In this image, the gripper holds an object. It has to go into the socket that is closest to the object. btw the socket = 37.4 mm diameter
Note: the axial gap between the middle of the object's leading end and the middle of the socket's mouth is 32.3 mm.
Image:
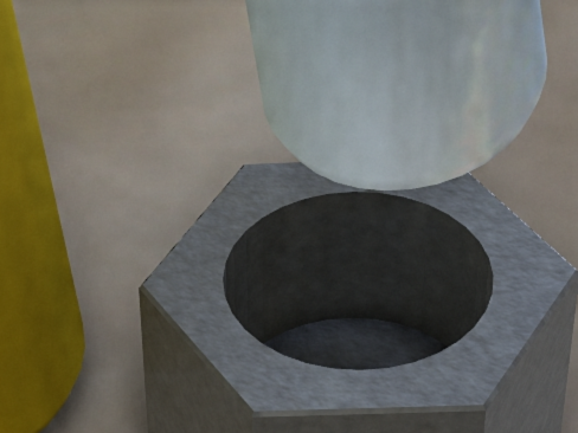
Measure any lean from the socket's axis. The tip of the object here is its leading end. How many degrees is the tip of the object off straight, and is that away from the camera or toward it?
6°, away from the camera
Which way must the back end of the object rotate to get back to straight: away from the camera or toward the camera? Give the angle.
Away from the camera, 6°
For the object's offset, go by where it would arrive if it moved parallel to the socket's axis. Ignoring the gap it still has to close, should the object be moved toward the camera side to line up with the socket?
No
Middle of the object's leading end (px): (405, 97)
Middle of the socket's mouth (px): (357, 277)
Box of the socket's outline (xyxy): [223, 192, 493, 369]
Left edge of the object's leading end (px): (273, 109)
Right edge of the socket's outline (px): (493, 280)
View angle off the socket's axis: 48 deg
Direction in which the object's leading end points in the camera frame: [0.25, 0.61, 0.75]
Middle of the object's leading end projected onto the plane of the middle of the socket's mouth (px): (397, 282)
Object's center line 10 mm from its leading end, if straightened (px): (408, 34)
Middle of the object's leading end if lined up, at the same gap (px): (362, 93)
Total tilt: 10 deg
